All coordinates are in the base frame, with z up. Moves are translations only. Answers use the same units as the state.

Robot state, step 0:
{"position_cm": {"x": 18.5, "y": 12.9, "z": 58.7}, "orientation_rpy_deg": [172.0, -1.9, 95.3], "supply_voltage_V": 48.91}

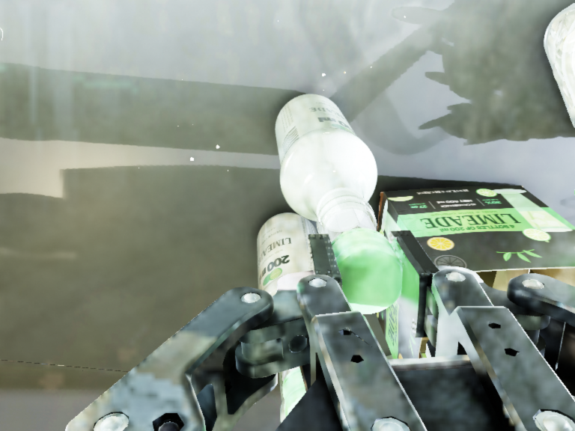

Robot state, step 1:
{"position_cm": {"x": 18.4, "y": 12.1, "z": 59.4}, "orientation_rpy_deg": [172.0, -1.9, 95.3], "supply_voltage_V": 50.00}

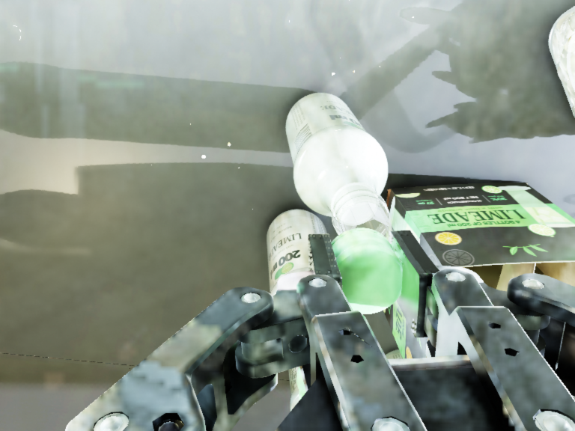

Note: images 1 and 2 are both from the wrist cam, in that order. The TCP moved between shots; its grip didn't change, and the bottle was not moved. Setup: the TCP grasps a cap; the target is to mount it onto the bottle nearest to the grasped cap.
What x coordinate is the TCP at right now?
18.4
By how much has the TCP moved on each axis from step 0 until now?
{"x": -0.1, "y": -0.8, "z": 0.7}
